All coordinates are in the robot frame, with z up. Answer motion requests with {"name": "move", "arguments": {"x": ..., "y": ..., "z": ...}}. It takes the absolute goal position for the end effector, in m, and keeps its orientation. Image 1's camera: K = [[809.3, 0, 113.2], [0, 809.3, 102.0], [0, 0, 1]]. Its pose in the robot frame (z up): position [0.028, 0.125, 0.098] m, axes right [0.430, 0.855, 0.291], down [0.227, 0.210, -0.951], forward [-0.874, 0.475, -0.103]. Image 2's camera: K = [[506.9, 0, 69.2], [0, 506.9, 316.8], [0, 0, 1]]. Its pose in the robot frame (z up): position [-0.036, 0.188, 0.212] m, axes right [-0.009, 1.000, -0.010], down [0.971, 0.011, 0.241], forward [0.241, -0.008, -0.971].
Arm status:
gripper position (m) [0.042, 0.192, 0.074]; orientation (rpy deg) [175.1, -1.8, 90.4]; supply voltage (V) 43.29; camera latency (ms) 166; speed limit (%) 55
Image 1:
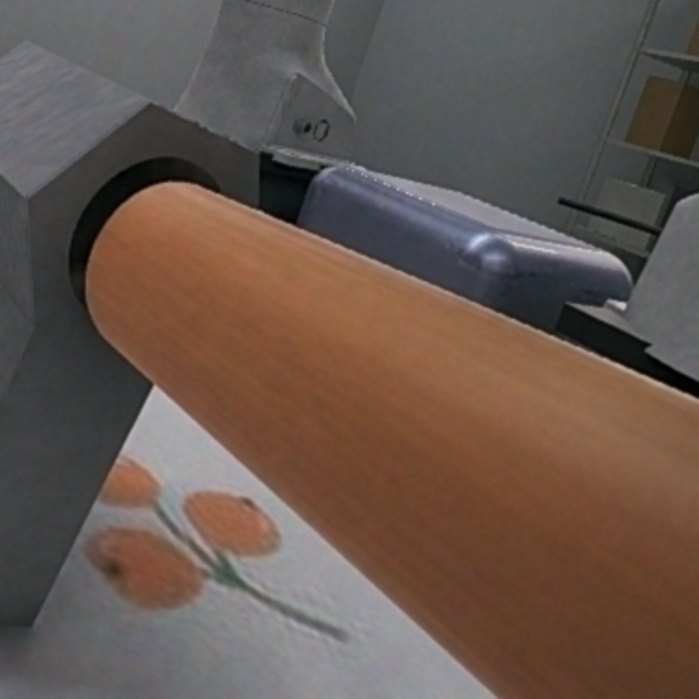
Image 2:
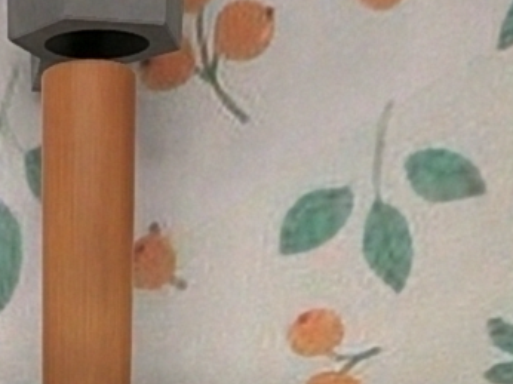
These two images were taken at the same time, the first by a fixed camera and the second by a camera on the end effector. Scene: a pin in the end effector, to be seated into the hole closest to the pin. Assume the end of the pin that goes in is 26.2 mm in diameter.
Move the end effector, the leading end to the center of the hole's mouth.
{"name": "move", "arguments": {"x": 0.035, "y": 0.194, "z": 0.075}}
